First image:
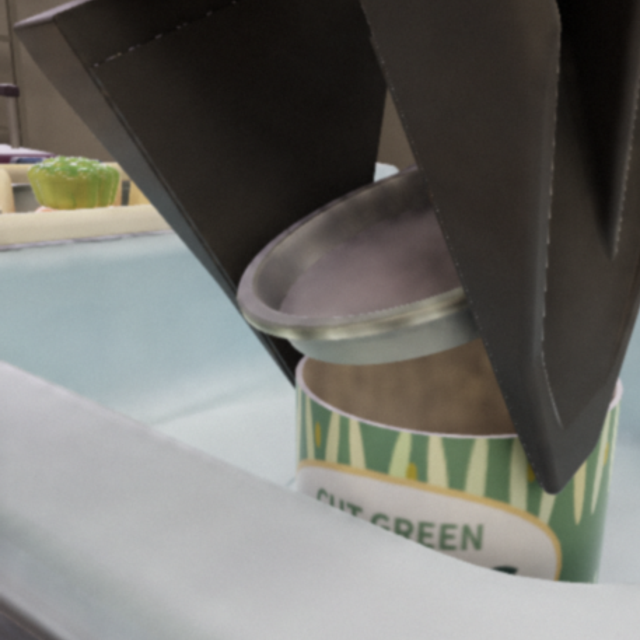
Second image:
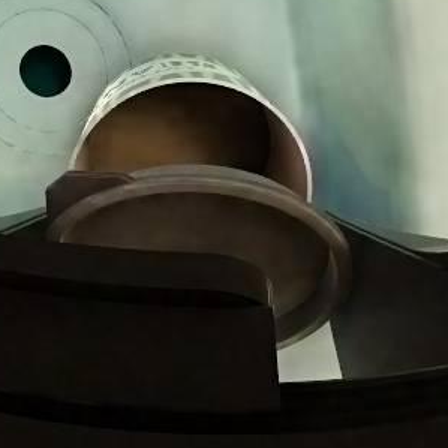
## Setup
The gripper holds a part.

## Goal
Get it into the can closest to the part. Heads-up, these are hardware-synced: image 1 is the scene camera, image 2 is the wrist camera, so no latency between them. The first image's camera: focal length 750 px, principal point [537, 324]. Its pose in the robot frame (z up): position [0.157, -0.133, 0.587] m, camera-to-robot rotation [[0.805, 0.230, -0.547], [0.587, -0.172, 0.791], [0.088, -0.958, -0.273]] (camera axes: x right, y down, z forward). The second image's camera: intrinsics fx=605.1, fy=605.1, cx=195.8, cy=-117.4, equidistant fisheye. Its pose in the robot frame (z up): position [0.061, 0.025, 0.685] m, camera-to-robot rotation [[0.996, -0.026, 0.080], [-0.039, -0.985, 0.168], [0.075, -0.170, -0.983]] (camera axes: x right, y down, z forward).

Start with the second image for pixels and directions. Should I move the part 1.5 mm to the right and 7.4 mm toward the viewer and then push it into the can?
Not yet. Swing the part's tail end 10° to the right and 23° toward the viewer, pivoting on its leading end. Then make that move, and push it straight in.
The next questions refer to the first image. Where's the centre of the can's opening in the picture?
[463, 370]
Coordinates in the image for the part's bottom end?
[440, 268]
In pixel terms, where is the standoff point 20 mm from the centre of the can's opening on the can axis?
[469, 269]
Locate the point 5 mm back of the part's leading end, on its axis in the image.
[430, 243]
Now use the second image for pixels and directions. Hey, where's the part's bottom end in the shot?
[195, 257]
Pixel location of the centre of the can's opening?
[190, 196]
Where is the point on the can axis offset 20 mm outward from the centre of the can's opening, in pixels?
[196, 225]
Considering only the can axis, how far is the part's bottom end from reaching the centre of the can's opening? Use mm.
20.9 mm
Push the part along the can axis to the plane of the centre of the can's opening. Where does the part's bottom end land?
[189, 223]
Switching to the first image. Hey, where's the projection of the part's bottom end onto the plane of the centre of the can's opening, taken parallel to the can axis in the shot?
[434, 378]
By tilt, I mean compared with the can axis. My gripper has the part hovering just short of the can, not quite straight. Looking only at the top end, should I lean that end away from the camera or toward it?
Away from the camera.
